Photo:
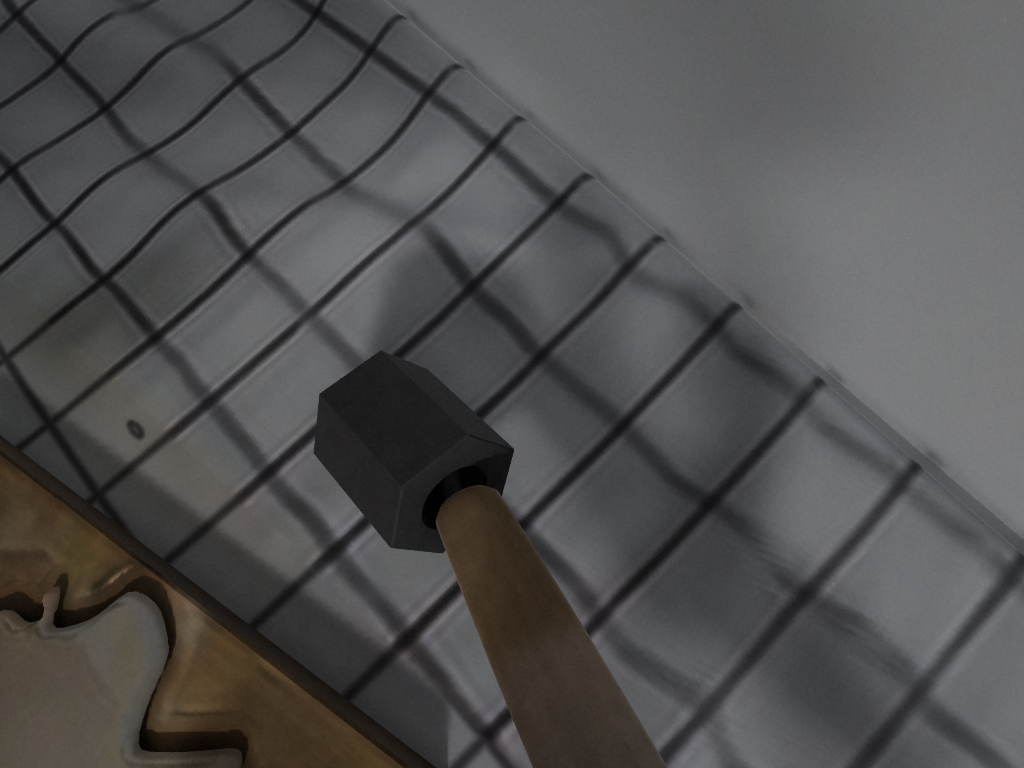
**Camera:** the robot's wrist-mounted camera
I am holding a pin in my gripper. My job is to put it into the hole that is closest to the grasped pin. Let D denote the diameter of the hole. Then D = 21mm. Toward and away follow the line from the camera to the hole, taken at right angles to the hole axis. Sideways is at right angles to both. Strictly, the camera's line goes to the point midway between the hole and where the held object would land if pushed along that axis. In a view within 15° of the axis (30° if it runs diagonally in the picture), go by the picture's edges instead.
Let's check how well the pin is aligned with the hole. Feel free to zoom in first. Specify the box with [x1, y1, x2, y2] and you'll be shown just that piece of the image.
[330, 328, 770, 768]
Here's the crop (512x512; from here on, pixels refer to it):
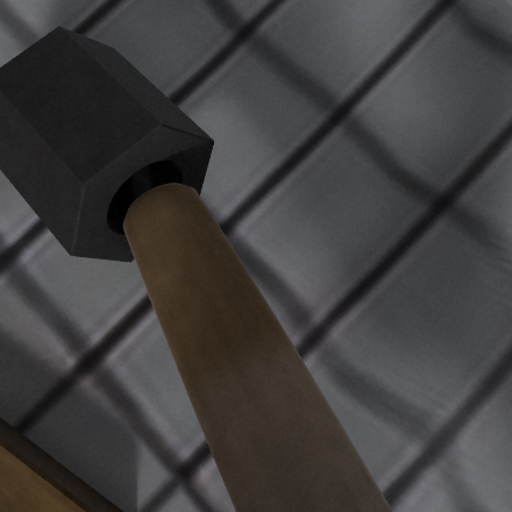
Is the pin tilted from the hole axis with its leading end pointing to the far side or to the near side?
near side
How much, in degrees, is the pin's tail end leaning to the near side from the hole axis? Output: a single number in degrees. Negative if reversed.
-2
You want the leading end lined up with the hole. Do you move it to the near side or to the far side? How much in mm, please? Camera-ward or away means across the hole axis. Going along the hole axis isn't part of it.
2 mm to the far side
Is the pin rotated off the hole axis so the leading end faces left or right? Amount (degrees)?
15° right
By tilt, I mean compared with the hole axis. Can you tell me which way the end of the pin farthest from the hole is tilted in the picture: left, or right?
Left
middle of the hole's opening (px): (145, 198)
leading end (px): (155, 201)
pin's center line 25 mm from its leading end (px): (203, 295)
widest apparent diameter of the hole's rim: 93 px
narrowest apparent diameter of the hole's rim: 50 px
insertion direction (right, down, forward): [-0.62, -0.52, 0.58]
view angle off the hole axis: 57°
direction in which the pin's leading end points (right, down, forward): [-0.43, -0.70, 0.57]
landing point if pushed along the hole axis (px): (145, 190)
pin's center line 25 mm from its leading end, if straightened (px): (226, 274)
